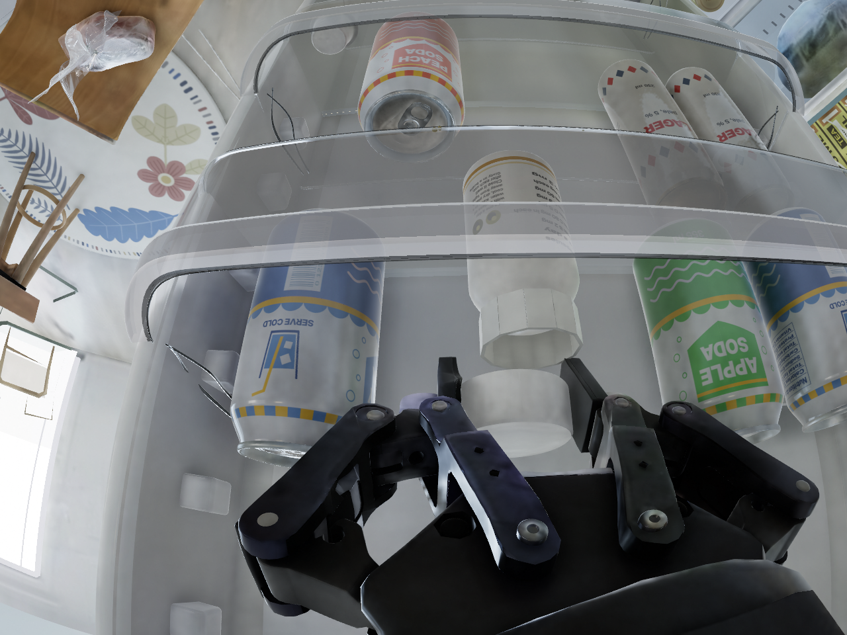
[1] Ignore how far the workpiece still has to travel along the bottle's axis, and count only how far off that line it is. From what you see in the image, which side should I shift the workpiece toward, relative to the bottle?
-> The right
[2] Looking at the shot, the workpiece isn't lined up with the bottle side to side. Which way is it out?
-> Left
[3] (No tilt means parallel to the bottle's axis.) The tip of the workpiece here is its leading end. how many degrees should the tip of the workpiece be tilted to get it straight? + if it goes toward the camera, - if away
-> +6°
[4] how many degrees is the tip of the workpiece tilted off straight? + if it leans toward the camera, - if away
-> -6°
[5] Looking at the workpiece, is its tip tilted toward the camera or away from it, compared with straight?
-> away
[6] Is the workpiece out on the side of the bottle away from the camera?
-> Yes
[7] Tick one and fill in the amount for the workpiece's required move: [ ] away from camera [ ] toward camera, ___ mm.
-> Toward camera, 11.4 mm
